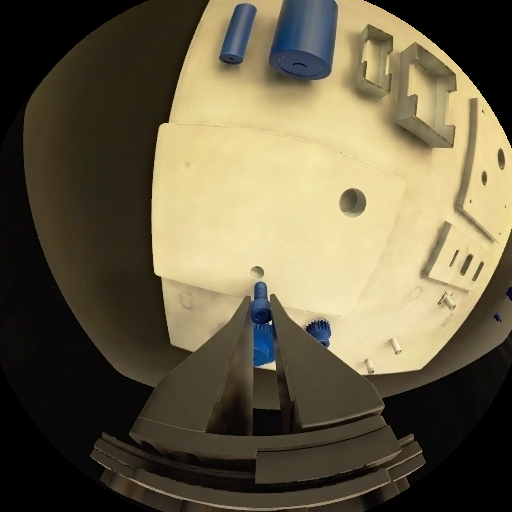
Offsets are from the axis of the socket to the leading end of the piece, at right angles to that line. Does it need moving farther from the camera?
No.

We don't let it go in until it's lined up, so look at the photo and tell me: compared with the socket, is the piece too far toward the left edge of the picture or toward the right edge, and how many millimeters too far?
Toward the right edge, 3.8 mm

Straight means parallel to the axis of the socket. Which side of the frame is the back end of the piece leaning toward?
Right

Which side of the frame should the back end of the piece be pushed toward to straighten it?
Left
